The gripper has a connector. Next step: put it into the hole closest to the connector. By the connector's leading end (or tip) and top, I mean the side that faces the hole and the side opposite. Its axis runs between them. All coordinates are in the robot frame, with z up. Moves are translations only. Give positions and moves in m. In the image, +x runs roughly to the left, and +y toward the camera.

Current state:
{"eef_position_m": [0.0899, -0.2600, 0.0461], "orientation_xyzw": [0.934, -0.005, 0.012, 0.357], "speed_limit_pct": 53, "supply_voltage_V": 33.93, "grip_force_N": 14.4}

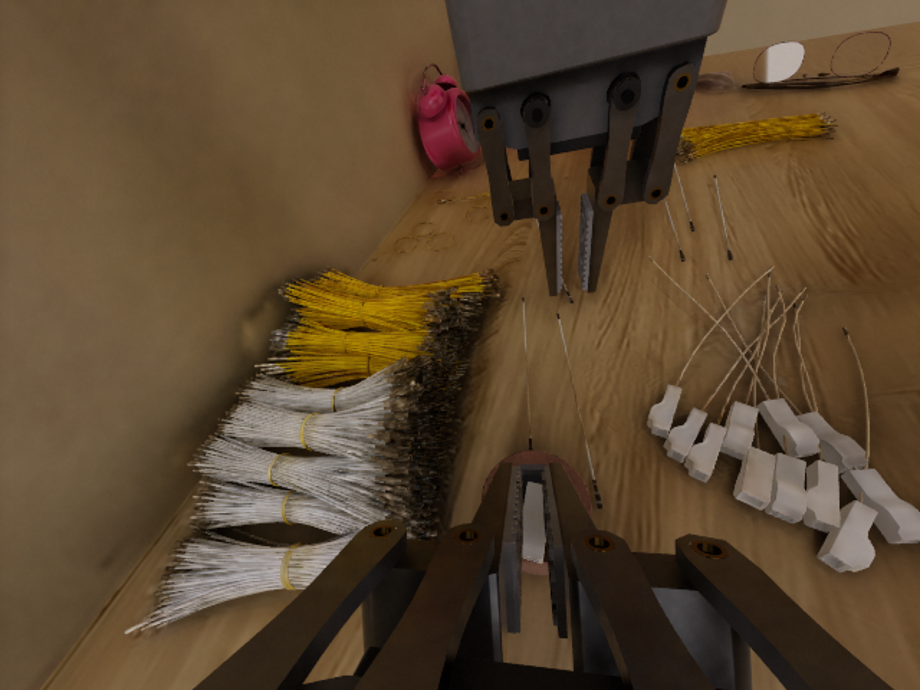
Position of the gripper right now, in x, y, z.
[0.0899, -0.2600, 0.0461]

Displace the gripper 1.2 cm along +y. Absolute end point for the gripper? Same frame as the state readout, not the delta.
[0.0899, -0.2480, 0.0461]

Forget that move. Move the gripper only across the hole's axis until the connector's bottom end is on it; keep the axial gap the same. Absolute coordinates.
[0.0899, -0.2705, 0.0461]
